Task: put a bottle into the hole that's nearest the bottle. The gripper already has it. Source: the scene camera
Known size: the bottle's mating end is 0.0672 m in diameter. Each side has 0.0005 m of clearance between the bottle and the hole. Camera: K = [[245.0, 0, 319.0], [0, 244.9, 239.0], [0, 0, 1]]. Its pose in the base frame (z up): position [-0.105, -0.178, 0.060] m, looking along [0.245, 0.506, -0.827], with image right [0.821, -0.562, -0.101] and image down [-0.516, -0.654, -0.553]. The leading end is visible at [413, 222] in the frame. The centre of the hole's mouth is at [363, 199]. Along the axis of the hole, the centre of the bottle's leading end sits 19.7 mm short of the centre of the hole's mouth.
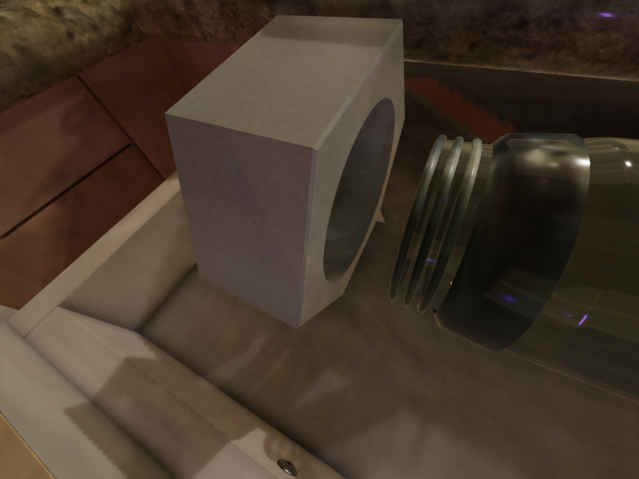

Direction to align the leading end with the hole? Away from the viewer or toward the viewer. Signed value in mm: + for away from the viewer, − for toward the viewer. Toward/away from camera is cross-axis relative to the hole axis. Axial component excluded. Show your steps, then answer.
Leading end at [413, 222], hole at [363, 199]
Gap along the axis ≈ 19.7 mm
Pushed straight in, it lands at [364, 207]
Its miss has a component of 3.0 px away from the viewer
Scale that way ≈ 0.53 px/mm
Offset = 3.0 / 0.53 = 5.7 mm
Final answer: -5.7
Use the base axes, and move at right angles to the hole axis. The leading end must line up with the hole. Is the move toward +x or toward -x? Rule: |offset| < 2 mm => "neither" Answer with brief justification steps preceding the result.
Move toward the bottom of the picture ≈ -2.7 mm, along [-0.67, -0.36, -0.65]
Move away from the viewer ≈ -5.7 mm, along [0.57, 0.31, -0.76]
x: -2.7 × -0.67 + -5.7 × 0.57 = -1.4 mm
Final answer: neither
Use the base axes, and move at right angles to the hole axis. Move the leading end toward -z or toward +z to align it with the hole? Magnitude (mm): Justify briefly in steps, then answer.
Move toward the bottom of the picture ≈ -2.7 mm, along [-0.67, -0.36, -0.65]
Move away from the viewer ≈ -5.7 mm, along [0.57, 0.31, -0.76]
z: -2.7 × -0.65 + -5.7 × -0.76 = 6.1 mm
Final answer: 6.1 mm +z
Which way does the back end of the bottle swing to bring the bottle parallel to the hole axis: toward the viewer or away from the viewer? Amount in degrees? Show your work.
Leading end at [413, 222]
50 mm back along its center line: [583, 264]
If it were straight, that would be at [574, 270]
The difference has a component of 4.8 px toward the viewer
At about 2.07 px/mm, that's 4.8 / 2.07 = 2.3 mm
Its back end leans asin(2.3 / 50) = 3° that way, so its leading end points away from the viewer
Final answer: 3 deg away
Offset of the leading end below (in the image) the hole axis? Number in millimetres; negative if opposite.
2.7
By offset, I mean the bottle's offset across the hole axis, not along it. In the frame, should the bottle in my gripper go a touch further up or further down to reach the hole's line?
up
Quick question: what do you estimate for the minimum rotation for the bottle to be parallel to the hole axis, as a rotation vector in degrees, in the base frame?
[3, 2, -1]
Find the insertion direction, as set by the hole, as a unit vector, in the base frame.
[-0.48, 0.88, 0.00]
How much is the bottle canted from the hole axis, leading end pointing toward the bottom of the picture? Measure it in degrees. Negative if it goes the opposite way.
3
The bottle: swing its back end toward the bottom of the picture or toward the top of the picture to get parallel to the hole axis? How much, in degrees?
3 deg down
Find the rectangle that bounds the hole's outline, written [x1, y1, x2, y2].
[323, 97, 394, 283]
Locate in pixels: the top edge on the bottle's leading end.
[439, 138]
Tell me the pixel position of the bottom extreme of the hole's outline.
[337, 281]
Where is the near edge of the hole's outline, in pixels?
[336, 189]
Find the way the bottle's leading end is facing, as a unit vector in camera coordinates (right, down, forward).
[-0.88, -0.28, 0.38]
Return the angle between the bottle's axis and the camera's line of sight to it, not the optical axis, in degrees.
87
